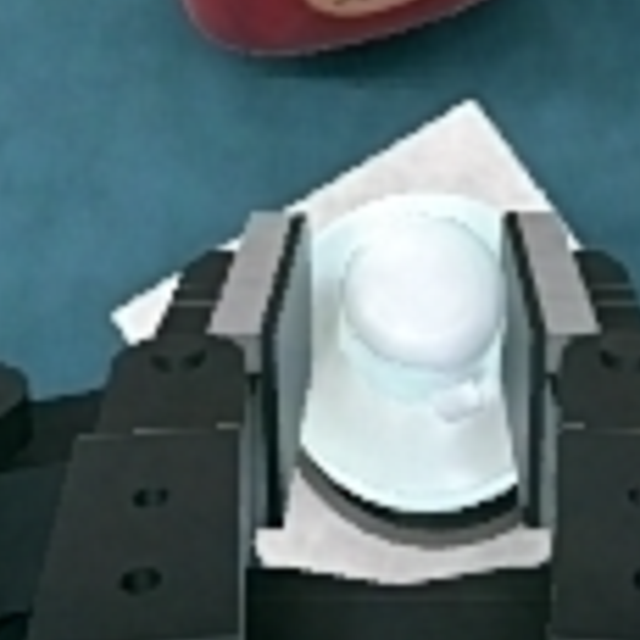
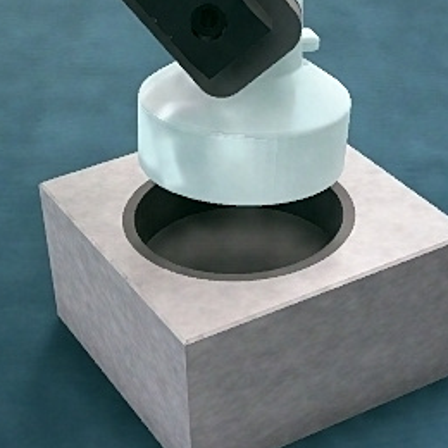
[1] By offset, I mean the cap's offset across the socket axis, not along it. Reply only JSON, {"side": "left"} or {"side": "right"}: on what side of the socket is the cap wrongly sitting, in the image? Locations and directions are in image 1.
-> {"side": "left"}

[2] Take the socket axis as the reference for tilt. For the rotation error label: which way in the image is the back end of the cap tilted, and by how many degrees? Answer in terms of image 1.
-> Left, 6°

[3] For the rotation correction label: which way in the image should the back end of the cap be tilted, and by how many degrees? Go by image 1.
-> Right, 6°

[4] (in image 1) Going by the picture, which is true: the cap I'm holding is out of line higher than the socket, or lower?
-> higher

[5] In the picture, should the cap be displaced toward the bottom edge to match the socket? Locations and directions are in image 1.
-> Yes

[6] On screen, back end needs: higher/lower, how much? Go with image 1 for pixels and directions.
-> Lower, 3°

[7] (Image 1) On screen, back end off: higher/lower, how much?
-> Higher, 3°

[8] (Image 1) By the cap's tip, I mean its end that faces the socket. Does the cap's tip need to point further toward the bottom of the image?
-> No
